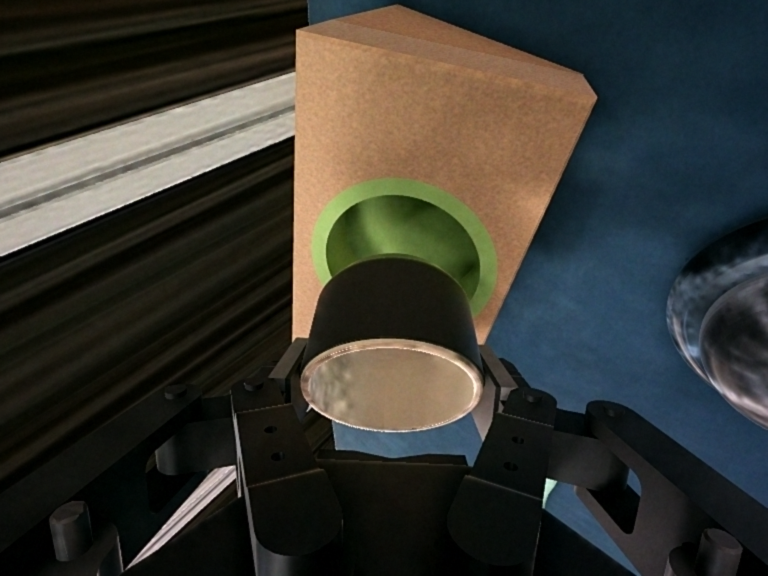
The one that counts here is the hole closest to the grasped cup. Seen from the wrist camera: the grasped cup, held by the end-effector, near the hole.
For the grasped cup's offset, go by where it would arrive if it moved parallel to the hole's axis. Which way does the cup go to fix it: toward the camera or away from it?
Toward the camera, 8.8 mm.
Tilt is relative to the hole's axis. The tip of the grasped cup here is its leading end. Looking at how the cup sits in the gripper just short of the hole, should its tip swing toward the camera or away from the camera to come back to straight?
Its tip should swing 7° away from the camera.
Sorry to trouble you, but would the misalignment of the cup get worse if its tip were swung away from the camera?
No
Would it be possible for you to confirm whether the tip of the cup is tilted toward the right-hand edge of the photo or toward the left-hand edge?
It is tilted toward the left-hand edge.
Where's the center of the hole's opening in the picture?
(400, 267)
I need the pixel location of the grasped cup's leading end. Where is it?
(393, 297)
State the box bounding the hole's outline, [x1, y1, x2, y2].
[325, 194, 480, 326]
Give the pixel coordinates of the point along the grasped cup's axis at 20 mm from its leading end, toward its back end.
(392, 339)
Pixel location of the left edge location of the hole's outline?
(326, 241)
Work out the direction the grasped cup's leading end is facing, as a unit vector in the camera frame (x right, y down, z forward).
[0.03, -0.74, 0.67]
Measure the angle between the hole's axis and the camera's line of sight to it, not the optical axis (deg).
37 deg
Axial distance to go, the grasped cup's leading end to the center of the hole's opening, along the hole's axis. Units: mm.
7.5 mm
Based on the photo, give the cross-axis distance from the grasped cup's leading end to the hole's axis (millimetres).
8.9 mm
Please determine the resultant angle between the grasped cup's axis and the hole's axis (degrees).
15 deg
